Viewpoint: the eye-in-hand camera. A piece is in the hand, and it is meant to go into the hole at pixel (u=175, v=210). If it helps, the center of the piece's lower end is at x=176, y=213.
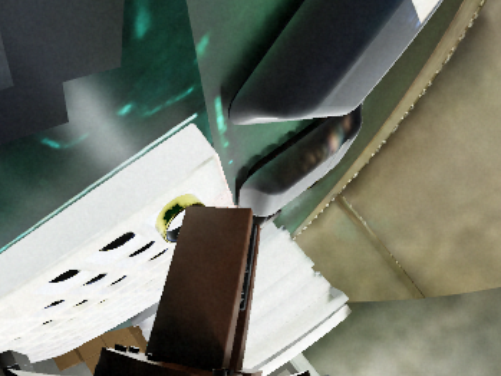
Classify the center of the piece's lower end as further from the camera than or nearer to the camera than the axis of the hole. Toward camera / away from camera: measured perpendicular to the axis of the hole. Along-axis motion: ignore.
nearer

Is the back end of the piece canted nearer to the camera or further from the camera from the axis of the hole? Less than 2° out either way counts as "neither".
nearer

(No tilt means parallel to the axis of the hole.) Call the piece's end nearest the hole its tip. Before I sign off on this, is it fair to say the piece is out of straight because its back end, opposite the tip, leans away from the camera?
No

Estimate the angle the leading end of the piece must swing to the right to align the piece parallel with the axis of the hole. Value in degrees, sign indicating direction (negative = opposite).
7.5

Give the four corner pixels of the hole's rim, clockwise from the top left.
x=143, y=220, x=193, y=187, x=203, y=201, x=160, y=230

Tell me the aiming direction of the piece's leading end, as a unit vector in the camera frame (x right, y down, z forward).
[-0.63, -0.48, 0.62]

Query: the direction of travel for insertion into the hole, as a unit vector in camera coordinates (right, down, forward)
[-0.56, -0.70, 0.44]

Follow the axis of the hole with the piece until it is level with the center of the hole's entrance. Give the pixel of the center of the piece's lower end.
x=169, y=203
